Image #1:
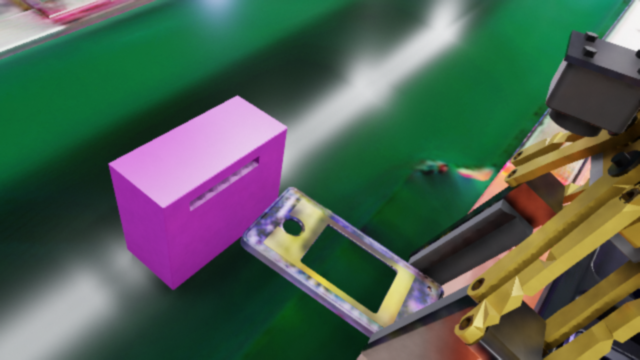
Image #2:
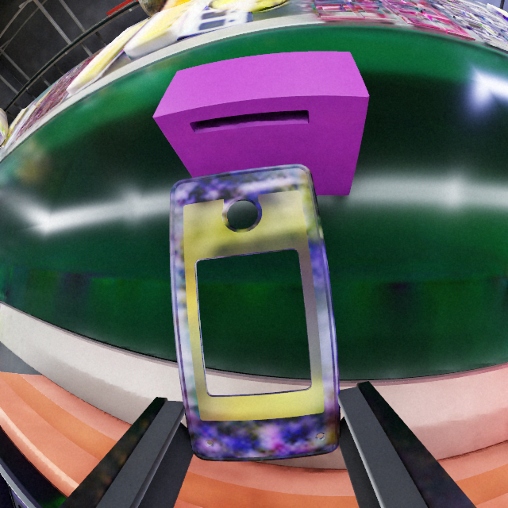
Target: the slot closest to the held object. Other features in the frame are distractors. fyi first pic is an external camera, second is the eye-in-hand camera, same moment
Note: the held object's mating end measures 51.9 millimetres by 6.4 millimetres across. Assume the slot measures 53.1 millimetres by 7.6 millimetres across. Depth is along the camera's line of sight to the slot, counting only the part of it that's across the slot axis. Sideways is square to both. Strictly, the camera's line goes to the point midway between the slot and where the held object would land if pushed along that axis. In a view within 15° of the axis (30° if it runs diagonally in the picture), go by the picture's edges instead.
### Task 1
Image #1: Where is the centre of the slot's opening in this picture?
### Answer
(226, 182)
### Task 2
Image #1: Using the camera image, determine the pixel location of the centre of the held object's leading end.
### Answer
(265, 211)
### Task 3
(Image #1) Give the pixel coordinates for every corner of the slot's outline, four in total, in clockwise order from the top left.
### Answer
(189, 202), (259, 155), (258, 164), (190, 211)
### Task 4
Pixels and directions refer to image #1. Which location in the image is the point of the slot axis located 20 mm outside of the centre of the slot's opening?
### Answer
(252, 201)
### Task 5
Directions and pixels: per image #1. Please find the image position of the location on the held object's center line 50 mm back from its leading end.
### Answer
(342, 264)
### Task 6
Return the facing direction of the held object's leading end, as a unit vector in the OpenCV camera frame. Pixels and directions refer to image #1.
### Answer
[-0.83, -0.54, 0.14]
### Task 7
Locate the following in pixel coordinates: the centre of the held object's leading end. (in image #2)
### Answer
(239, 173)
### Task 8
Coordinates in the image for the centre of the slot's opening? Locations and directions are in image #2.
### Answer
(247, 120)
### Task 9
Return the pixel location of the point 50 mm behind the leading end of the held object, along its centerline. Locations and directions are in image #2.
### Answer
(252, 313)
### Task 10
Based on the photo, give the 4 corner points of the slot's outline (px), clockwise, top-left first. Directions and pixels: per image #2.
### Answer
(189, 122), (308, 110), (309, 123), (194, 134)
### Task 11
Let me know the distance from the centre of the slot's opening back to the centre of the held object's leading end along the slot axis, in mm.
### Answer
30.1 mm
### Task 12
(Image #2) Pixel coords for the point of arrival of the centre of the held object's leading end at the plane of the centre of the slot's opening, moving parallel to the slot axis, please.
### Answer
(246, 121)
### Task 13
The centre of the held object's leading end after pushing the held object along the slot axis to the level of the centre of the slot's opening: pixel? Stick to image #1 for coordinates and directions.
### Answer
(226, 182)
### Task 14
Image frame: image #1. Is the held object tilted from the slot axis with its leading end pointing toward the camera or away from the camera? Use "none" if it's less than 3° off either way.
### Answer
toward
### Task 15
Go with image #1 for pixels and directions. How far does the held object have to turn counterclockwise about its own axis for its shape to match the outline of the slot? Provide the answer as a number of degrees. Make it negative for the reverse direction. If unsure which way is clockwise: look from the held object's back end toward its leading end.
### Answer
7
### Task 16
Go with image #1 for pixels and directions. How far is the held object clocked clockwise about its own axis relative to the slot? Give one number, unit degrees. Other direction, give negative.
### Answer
7
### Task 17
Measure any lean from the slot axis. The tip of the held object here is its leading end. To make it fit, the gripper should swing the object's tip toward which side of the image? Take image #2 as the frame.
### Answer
Right
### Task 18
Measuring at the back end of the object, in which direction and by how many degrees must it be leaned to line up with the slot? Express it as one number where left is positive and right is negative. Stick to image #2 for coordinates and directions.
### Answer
+11°
